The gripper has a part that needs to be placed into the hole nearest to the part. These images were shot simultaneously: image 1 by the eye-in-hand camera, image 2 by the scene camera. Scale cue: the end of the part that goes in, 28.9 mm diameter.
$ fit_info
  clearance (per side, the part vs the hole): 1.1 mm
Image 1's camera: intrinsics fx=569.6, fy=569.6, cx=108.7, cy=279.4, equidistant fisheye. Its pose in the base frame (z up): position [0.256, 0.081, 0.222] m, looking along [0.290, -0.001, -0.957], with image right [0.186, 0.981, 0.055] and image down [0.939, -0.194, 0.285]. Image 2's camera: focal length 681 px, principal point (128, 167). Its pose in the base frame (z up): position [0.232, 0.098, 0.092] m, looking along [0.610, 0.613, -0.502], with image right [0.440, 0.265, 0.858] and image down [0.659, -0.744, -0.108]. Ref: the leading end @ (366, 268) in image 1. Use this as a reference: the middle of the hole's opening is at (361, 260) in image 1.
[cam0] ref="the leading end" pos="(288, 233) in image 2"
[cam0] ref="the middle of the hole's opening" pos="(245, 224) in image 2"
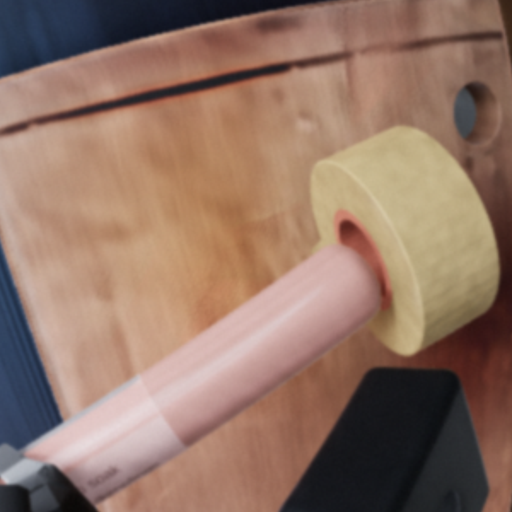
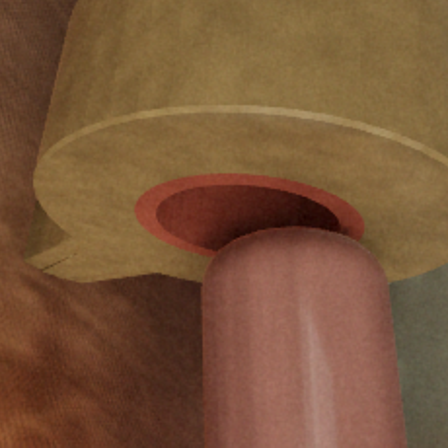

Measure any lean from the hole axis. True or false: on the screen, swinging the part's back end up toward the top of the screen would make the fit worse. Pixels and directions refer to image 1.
False
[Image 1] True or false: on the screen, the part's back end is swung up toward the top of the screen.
False
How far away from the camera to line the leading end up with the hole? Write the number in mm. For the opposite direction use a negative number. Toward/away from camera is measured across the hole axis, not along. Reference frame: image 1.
6.9
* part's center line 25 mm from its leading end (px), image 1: (308, 311)
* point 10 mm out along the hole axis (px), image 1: (337, 272)
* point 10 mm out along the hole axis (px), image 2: (241, 280)
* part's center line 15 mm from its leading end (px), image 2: (294, 326)
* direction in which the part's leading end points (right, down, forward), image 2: [0.02, -0.93, 0.35]
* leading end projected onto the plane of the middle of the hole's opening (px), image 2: (289, 221)
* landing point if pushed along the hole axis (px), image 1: (371, 266)
